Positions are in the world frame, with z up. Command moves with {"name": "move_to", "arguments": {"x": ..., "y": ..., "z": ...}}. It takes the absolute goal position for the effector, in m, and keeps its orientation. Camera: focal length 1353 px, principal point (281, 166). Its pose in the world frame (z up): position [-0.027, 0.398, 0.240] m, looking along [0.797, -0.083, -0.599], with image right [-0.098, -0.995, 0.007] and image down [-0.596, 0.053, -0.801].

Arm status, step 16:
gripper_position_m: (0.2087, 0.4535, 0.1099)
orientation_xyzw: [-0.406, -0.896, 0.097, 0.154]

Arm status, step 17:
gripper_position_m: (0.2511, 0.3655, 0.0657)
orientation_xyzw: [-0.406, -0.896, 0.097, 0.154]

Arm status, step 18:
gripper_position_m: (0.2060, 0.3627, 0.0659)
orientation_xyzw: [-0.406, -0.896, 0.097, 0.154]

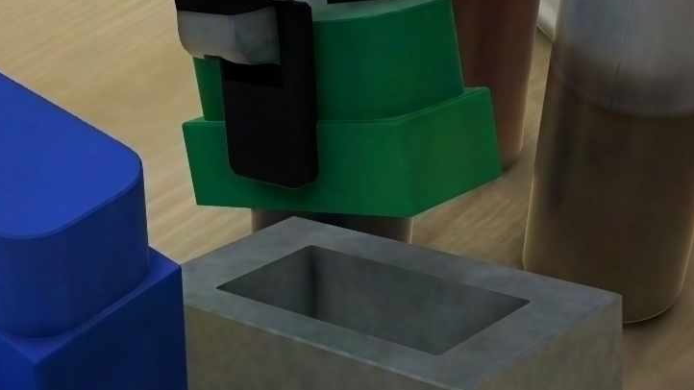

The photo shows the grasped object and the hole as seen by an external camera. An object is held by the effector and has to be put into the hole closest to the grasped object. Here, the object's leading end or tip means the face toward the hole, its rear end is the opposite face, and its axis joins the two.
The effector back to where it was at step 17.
{"name": "move_to", "arguments": {"x": 0.2511, "y": 0.3655, "z": 0.0657}}
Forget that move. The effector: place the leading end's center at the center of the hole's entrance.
{"name": "move_to", "arguments": {"x": 0.1985, "y": 0.3575, "z": 0.0421}}
